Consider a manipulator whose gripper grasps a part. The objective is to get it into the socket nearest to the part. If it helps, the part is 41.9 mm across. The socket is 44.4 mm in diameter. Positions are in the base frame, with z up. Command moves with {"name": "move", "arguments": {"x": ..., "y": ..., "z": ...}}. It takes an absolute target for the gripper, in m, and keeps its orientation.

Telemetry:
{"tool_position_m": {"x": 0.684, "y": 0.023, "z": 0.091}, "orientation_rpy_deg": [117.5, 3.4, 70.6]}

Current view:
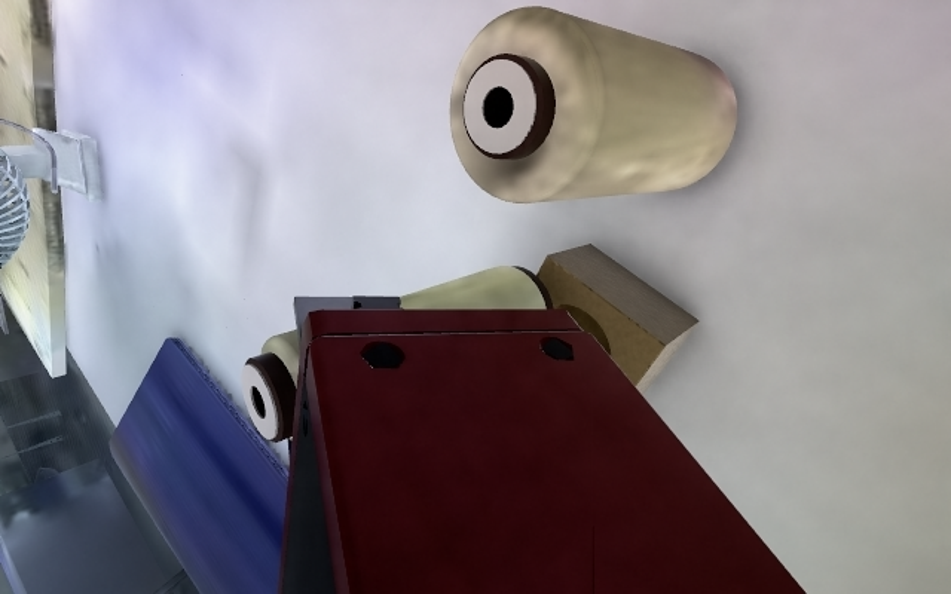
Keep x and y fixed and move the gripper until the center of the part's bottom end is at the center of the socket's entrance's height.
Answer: {"name": "move", "arguments": {"x": 0.684, "y": 0.023, "z": 0.076}}
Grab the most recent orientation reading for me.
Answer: [117.5, 3.4, 70.6]
